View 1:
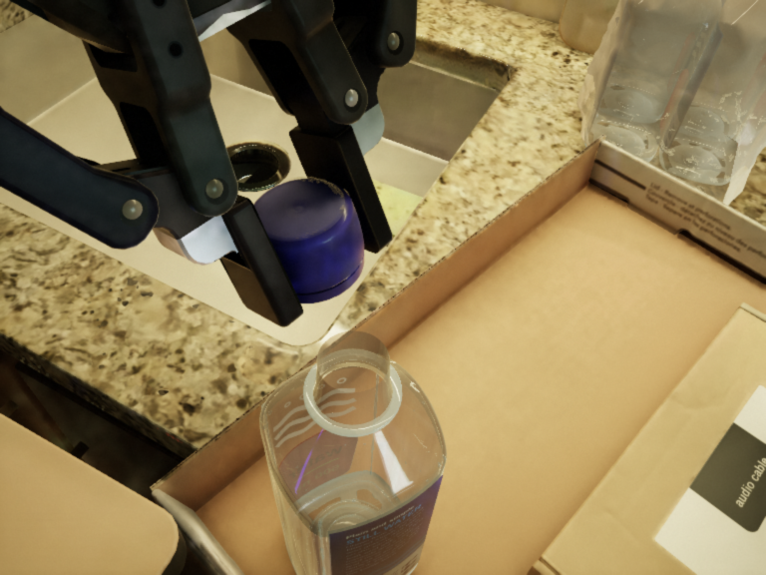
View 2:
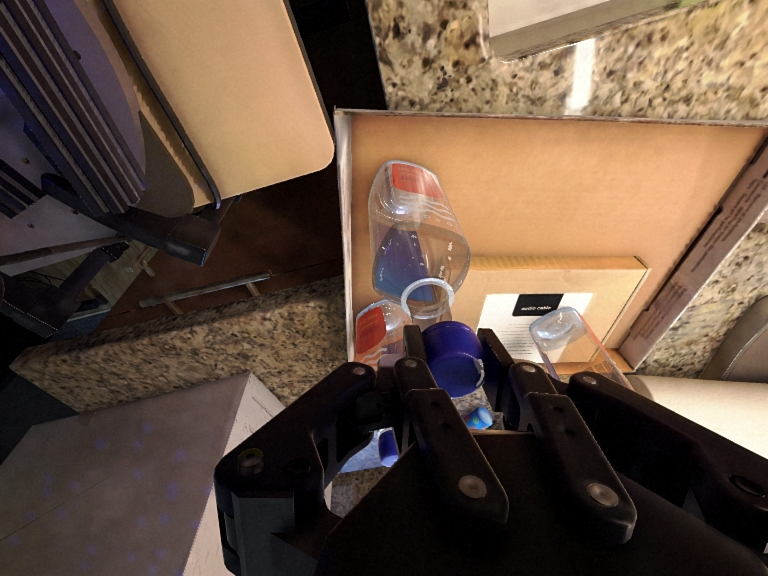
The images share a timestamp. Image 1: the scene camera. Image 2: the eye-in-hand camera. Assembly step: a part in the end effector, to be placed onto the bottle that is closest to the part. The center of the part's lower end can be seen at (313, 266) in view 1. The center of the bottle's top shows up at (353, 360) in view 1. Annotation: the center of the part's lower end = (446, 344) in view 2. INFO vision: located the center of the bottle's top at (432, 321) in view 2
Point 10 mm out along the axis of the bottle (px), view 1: (353, 342)
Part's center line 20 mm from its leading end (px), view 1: (300, 213)
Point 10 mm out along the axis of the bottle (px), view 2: (435, 333)
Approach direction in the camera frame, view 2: [-0.06, -0.64, 0.77]
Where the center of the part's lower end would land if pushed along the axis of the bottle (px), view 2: (435, 300)
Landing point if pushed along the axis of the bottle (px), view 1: (317, 331)
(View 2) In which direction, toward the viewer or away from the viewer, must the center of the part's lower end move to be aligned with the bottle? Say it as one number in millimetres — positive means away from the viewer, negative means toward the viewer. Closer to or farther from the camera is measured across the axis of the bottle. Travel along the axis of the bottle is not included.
+16
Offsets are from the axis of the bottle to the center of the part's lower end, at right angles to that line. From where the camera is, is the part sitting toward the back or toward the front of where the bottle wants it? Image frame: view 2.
front
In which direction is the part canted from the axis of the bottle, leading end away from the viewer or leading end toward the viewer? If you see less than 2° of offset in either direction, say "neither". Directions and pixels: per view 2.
Away
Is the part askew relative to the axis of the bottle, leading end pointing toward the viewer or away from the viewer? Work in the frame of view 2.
Away
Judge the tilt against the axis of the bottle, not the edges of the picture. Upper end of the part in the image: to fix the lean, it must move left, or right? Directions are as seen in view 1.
right
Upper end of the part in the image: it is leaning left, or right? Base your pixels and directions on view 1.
left
